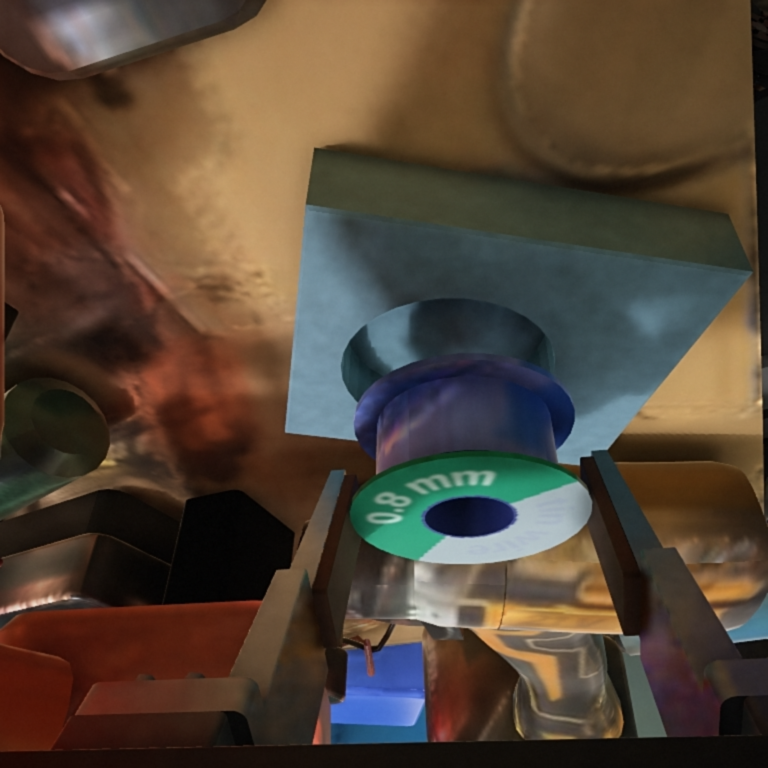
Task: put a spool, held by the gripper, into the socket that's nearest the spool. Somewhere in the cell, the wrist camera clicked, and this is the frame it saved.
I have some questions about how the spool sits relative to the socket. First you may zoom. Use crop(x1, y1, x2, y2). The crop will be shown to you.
crop(240, 230, 640, 630)
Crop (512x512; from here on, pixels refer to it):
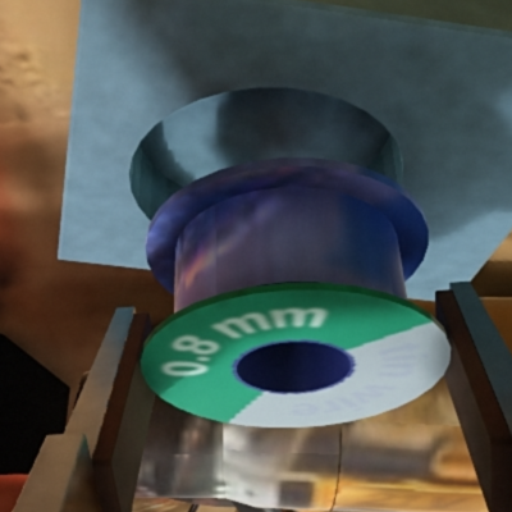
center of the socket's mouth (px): [264, 182]
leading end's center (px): [284, 245]
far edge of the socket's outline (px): [268, 257]
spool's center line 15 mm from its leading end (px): [289, 310]
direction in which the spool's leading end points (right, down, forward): [0.01, -0.80, 0.60]
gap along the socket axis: 17 mm
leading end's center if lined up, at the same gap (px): [267, 248]
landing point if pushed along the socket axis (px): [281, 179]

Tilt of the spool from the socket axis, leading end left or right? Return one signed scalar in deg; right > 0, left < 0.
-1
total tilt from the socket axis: 1 degree
